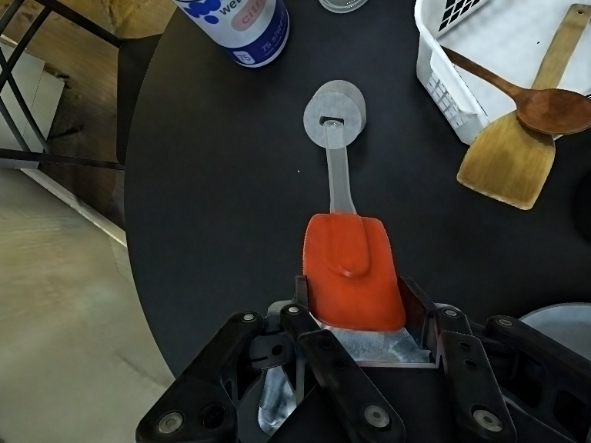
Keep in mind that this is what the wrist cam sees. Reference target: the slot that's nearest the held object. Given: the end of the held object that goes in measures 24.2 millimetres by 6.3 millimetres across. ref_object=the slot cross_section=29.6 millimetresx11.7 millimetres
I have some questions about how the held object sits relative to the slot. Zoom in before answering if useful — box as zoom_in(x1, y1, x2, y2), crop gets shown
zoom_in(270, 70, 370, 170)
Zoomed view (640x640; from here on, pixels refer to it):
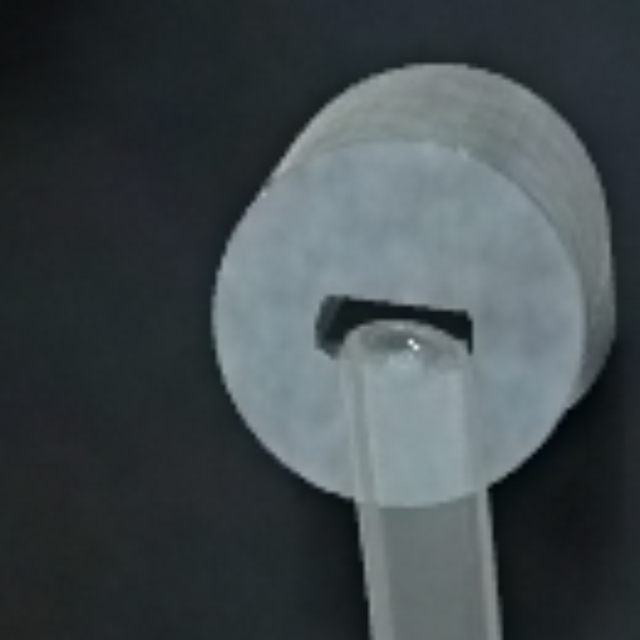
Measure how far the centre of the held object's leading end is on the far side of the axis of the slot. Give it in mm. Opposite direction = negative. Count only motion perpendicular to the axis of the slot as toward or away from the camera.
-2.5
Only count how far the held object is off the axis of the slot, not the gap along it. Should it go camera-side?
No.
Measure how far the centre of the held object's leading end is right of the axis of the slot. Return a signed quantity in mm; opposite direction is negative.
0.8
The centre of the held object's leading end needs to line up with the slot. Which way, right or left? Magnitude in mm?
left, 0.8 mm
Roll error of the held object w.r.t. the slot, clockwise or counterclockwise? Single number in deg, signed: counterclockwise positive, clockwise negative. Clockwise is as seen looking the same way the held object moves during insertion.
-3
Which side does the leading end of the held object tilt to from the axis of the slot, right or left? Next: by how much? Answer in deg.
left, 13 degrees
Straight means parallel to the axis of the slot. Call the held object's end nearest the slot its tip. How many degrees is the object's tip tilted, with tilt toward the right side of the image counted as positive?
-13°
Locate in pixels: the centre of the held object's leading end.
[400, 331]
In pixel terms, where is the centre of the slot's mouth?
[393, 334]
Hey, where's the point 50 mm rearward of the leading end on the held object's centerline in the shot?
[417, 461]
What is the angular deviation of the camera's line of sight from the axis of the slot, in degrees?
24 degrees
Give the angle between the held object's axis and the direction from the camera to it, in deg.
24 degrees
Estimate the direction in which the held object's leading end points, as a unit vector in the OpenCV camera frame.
[0.04, -0.69, 0.73]
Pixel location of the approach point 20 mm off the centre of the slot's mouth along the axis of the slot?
[372, 379]
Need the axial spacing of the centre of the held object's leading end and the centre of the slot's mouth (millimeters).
3.1 mm
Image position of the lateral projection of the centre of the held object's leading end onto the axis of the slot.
[390, 341]
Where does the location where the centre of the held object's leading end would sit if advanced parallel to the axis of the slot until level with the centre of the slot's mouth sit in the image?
[403, 324]
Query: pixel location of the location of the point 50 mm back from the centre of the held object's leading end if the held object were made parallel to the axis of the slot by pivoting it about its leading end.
[344, 451]
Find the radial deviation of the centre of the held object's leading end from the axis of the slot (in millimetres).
2.6 mm
